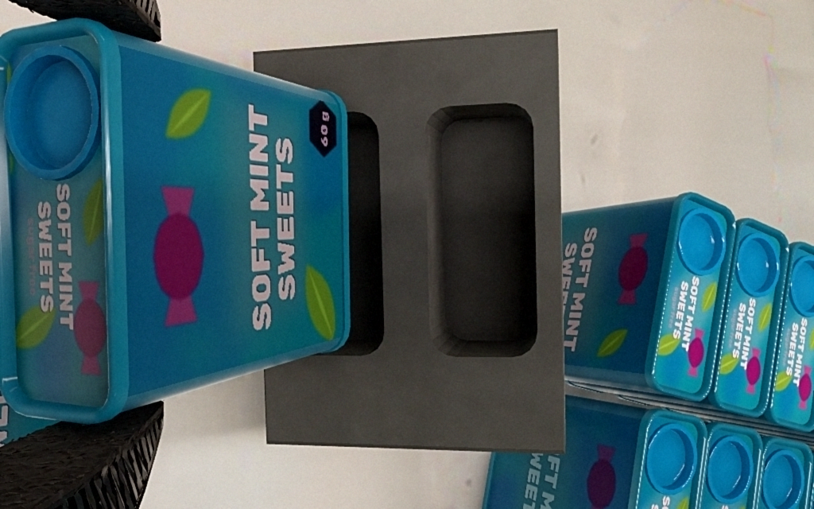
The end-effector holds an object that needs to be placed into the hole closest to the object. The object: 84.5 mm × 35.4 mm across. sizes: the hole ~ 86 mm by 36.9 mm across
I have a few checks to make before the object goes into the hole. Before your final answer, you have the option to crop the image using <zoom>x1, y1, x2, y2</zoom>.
<zoom>50, 0, 510, 460</zoom>
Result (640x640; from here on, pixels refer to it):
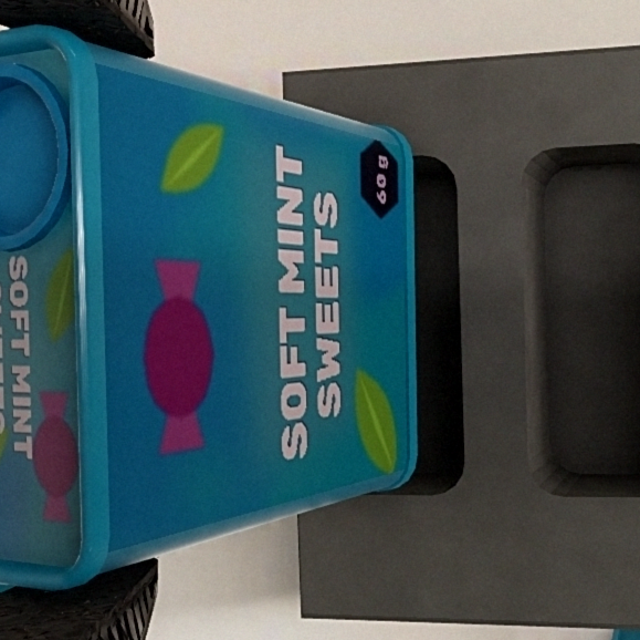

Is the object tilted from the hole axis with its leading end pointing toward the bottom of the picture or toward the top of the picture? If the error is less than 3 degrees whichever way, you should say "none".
none

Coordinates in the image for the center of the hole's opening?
(390, 327)

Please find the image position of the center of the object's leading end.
(349, 309)

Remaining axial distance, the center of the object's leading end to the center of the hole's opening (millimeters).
20.1 mm

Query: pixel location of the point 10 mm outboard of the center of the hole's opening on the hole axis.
(378, 328)

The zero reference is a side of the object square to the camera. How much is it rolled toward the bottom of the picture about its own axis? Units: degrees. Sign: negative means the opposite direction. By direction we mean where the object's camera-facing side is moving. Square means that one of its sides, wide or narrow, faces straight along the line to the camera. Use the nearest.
0

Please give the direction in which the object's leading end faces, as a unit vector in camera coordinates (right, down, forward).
[0.42, -0.04, 0.91]

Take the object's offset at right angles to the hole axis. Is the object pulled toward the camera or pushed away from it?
pushed

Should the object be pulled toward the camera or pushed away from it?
pulled

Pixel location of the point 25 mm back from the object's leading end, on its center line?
(287, 309)

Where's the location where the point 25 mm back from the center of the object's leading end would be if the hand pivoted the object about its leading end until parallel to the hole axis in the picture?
(310, 310)

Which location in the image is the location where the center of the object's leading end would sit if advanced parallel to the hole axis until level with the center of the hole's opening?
(376, 309)

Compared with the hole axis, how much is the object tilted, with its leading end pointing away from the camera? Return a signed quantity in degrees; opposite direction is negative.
-13

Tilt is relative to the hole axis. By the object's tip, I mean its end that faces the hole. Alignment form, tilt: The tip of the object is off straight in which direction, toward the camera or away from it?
The tip is off straight by 13° toward the camera.

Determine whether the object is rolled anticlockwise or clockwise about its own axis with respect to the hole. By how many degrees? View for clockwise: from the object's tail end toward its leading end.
1 degree clockwise
